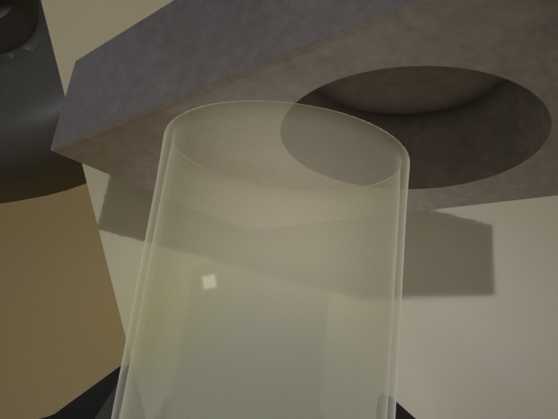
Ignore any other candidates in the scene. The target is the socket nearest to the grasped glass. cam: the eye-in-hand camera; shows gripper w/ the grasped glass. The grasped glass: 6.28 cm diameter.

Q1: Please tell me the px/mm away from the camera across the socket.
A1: 1.8

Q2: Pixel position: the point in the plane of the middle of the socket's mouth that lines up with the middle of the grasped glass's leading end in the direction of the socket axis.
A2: x=288, y=132

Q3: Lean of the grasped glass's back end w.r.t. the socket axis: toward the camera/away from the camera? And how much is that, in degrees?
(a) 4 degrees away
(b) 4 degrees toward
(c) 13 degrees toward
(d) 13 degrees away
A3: a

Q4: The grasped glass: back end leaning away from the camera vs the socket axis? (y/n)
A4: yes

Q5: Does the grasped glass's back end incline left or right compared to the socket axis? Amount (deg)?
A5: left, 1 degree

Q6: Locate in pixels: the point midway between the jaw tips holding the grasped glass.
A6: x=254, y=383

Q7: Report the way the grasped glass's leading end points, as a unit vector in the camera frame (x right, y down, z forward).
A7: [0.12, -0.96, 0.23]

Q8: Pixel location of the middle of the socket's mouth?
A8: x=405, y=143

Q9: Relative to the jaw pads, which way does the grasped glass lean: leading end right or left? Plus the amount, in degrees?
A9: left, 1 degree

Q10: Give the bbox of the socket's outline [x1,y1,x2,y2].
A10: [280, 65, 551, 189]

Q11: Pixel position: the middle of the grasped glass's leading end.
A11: x=285, y=156

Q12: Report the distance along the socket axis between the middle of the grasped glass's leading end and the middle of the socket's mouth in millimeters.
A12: 7 mm

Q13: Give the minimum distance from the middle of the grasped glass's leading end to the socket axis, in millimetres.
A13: 31 mm
